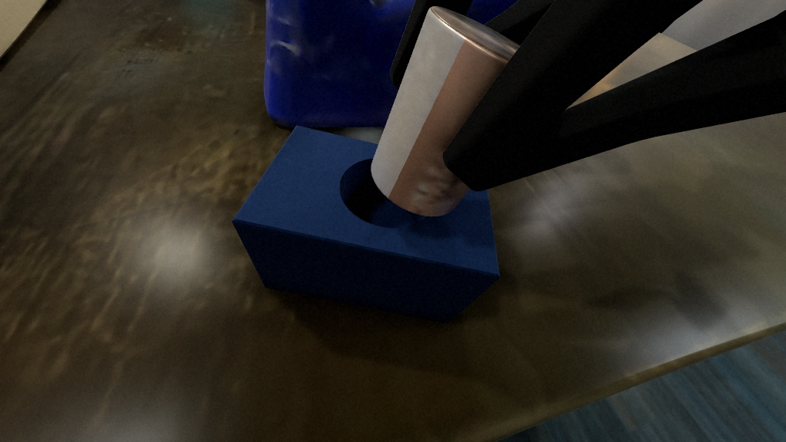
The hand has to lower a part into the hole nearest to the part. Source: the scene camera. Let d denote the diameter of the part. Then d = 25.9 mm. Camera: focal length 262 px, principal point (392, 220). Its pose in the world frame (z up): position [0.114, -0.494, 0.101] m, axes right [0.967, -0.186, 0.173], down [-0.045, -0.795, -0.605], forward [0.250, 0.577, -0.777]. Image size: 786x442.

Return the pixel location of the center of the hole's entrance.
(387, 189)
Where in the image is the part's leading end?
(415, 181)
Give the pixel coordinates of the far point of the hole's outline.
(397, 160)
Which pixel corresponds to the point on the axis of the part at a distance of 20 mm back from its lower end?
(451, 116)
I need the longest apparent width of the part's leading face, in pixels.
94 px
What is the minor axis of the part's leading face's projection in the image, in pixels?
54 px
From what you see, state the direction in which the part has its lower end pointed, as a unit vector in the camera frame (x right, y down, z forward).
[-0.35, 0.63, 0.70]
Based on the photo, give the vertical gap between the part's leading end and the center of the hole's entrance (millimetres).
10 mm
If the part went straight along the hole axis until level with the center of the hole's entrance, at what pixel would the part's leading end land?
(407, 204)
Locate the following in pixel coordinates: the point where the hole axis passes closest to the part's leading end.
(393, 165)
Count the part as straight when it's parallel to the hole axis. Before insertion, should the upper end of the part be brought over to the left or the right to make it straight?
left
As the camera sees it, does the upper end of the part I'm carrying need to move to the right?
No
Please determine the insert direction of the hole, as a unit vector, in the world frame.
[0.00, 0.00, -1.00]
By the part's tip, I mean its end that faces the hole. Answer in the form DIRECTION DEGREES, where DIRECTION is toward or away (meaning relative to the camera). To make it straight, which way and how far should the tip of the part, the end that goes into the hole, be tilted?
away 6
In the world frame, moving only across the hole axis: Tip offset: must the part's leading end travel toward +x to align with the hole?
no
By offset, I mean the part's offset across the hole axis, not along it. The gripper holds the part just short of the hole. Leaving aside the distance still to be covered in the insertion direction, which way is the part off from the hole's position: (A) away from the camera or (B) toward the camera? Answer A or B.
B
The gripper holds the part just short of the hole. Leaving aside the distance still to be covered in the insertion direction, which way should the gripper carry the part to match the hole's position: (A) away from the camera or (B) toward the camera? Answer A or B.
A
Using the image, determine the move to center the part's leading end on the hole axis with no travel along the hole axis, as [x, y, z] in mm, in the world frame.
[-5.0, 6.6, 0.0]
